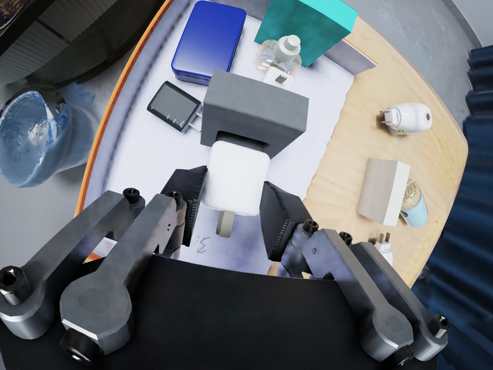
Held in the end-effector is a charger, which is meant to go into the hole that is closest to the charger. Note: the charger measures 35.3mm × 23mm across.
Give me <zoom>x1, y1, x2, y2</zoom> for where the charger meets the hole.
<zoom>140, 60, 350, 270</zoom>
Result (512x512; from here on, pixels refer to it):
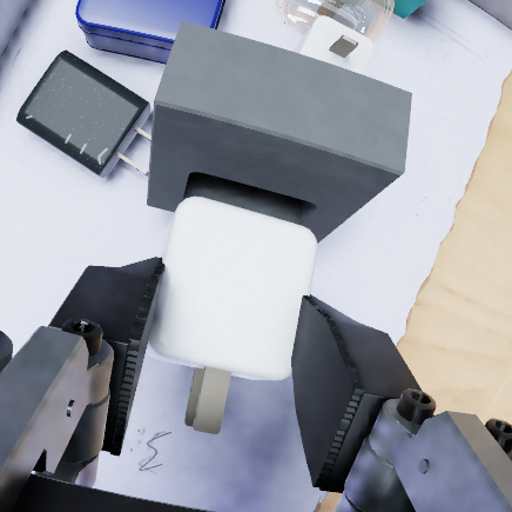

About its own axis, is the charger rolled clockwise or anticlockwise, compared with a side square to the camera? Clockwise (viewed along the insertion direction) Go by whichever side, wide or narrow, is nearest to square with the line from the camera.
clockwise

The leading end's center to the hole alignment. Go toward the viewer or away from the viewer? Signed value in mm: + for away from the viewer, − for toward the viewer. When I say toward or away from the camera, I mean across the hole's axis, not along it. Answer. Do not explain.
18.7

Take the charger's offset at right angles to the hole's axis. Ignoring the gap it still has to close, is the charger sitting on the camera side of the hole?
Yes

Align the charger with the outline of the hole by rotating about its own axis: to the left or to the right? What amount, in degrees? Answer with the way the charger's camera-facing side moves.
left, 5°

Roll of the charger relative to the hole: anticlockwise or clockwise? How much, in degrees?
clockwise, 5°

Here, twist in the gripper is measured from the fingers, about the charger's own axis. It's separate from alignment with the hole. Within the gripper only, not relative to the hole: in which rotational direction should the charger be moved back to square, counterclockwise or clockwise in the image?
Counterclockwise

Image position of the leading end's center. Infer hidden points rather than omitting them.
[242, 220]

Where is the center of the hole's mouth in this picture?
[247, 202]

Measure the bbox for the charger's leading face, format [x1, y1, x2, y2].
[175, 189, 317, 246]

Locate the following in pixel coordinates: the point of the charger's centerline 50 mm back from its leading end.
[202, 419]

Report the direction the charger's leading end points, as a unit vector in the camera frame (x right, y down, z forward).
[0.19, -0.97, 0.18]

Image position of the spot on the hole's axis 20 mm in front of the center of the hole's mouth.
[233, 267]

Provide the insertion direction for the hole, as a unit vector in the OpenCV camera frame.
[0.19, -0.96, 0.20]

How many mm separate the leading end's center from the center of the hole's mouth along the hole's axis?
12.5 mm

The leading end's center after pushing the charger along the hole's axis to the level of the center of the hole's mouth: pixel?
[252, 176]
